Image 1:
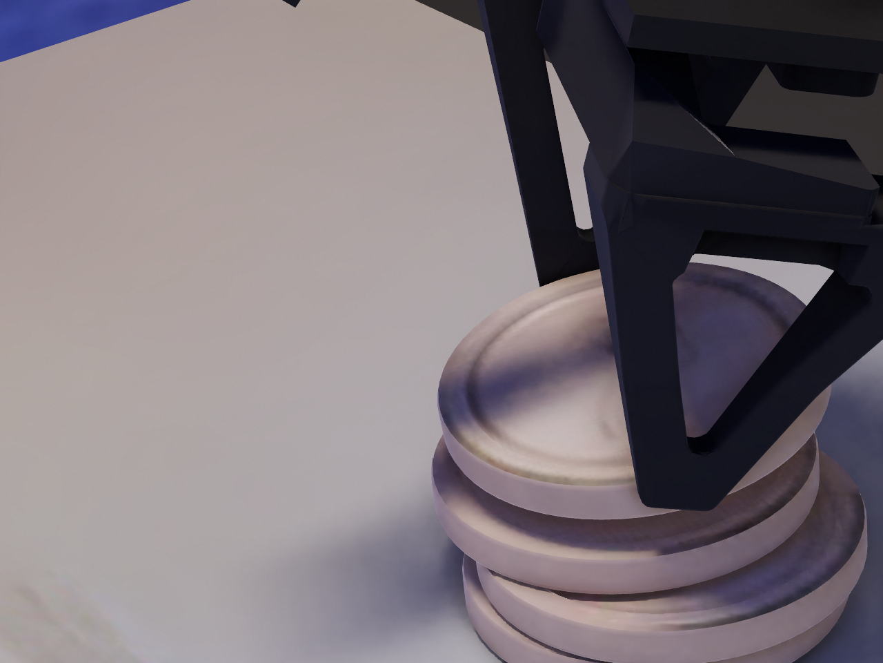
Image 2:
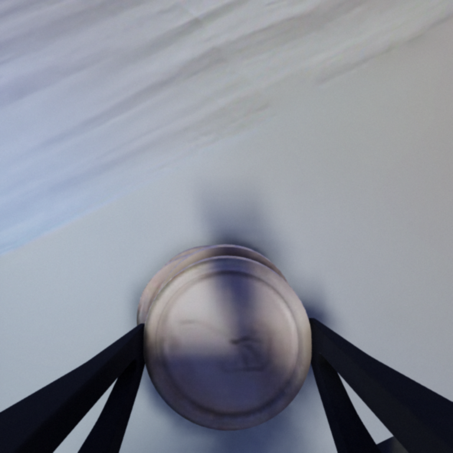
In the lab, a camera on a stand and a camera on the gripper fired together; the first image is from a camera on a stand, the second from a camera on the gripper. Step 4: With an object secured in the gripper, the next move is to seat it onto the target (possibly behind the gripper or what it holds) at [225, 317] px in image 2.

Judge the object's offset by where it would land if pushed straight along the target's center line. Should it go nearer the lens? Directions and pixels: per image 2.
Yes

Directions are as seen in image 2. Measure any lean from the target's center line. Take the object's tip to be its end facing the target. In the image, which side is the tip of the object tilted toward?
Right

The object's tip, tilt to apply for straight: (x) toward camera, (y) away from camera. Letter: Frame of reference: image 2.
x
